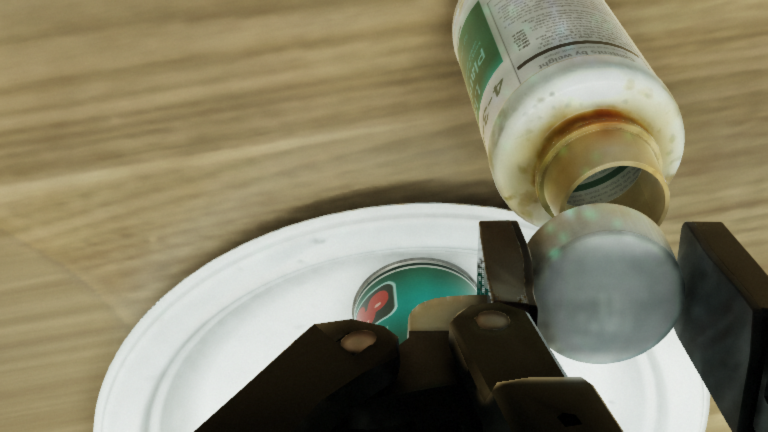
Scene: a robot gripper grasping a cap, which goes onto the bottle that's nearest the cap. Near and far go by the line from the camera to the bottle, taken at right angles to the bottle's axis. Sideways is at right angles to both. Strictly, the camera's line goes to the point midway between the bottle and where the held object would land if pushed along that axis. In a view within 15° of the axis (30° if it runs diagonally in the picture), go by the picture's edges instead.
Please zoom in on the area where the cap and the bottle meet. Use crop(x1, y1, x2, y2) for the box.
crop(450, 70, 740, 360)
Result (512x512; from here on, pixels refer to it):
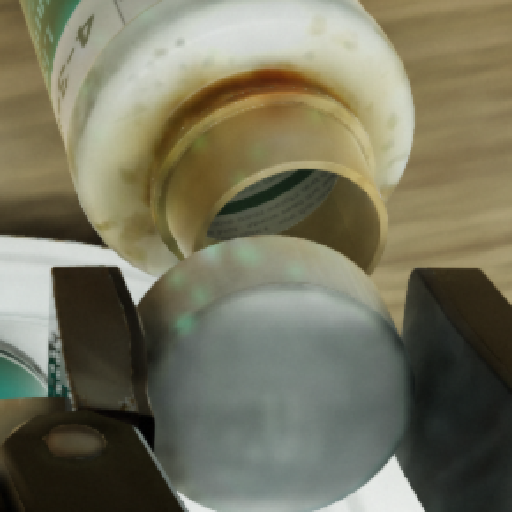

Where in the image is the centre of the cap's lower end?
(254, 353)

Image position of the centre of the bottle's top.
(291, 245)

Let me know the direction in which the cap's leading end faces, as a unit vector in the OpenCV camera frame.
[0.02, -0.43, 0.90]

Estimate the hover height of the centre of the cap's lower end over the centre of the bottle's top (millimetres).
18

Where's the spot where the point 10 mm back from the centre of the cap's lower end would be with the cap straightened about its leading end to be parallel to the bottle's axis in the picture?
(280, 416)

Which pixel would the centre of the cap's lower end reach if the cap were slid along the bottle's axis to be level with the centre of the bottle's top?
(213, 254)

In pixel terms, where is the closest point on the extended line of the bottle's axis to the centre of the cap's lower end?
(338, 344)

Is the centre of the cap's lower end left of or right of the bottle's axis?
left

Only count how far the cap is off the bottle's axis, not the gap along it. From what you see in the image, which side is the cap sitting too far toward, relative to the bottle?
The left

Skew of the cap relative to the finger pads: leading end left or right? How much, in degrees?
1 degree left

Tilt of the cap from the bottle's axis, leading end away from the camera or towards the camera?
away

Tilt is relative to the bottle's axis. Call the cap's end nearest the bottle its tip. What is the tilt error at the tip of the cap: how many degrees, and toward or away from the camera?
10° away from the camera
